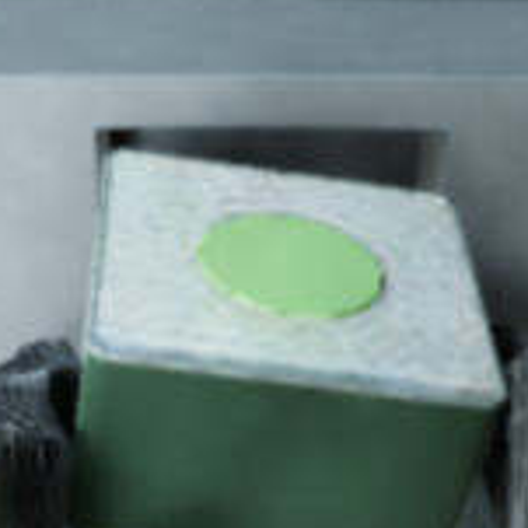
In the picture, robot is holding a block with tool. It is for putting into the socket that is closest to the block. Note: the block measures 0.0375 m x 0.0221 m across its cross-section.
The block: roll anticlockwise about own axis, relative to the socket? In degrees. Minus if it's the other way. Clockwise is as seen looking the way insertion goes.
-8.8

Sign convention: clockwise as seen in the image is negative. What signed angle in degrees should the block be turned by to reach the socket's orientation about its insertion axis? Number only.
8.8

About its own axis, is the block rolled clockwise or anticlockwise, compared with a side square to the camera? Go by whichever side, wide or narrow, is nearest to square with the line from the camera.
clockwise

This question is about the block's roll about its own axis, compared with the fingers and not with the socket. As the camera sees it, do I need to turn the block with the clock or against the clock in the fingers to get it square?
against

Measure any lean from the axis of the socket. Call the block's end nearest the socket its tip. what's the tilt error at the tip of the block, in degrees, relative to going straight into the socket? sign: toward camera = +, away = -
+11.7°

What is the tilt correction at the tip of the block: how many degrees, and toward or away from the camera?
11.7° away from the camera

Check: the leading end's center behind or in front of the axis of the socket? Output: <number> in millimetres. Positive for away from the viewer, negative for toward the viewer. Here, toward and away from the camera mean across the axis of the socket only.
0.3
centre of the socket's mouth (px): (269, 229)
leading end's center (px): (264, 256)
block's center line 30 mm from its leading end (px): (274, 421)
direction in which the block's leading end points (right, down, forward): [0.00, -0.61, 0.79]
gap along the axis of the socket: 8.0 mm
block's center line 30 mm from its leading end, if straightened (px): (273, 364)
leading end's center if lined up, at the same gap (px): (271, 252)
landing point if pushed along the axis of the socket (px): (262, 232)
